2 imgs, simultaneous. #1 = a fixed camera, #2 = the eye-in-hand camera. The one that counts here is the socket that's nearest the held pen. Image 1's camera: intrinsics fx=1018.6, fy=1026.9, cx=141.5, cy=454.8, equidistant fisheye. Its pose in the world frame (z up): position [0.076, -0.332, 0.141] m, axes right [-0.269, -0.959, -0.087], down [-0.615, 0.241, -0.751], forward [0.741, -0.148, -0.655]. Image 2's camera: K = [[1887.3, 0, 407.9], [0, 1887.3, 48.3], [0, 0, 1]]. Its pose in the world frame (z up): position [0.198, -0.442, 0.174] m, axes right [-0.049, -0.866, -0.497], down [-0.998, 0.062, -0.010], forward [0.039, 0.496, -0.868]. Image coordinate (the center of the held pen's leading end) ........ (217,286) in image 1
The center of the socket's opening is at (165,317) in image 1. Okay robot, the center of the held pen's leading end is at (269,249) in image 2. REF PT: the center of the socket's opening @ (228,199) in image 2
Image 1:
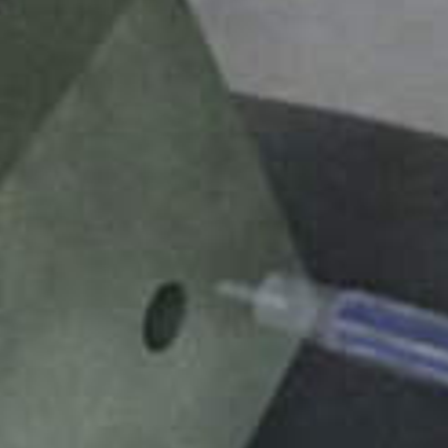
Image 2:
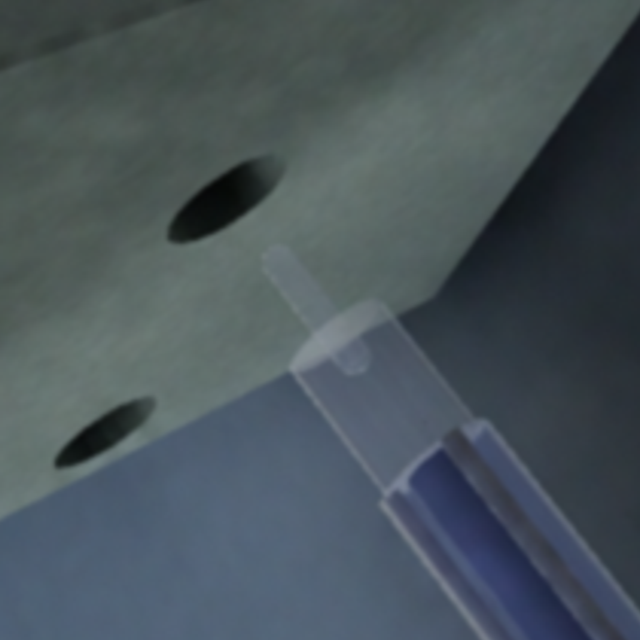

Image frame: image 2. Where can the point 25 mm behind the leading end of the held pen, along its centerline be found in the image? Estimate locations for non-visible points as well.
(496,542)

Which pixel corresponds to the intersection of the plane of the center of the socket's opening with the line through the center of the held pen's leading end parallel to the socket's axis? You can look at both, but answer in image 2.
(215,171)

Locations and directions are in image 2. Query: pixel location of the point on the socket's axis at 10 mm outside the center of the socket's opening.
(304,308)

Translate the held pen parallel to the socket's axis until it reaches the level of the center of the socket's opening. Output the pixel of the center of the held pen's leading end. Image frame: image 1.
(176,273)

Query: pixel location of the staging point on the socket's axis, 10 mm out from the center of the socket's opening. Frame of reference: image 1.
(224,337)

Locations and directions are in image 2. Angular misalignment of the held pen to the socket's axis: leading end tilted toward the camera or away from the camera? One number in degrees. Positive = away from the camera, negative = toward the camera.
1

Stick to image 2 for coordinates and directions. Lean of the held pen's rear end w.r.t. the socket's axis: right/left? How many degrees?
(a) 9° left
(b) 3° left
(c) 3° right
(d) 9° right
c

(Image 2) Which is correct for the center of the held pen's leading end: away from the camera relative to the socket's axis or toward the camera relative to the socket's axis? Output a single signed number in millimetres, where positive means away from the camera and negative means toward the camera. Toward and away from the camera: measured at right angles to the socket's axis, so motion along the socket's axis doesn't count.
-6

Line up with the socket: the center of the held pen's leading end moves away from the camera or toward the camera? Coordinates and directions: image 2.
Away

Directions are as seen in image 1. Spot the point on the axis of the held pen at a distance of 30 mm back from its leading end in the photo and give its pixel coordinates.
(423,345)

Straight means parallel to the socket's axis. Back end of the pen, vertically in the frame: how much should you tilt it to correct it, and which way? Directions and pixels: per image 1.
2°, down

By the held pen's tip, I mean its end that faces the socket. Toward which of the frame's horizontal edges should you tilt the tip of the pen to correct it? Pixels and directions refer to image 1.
Toward the top edge
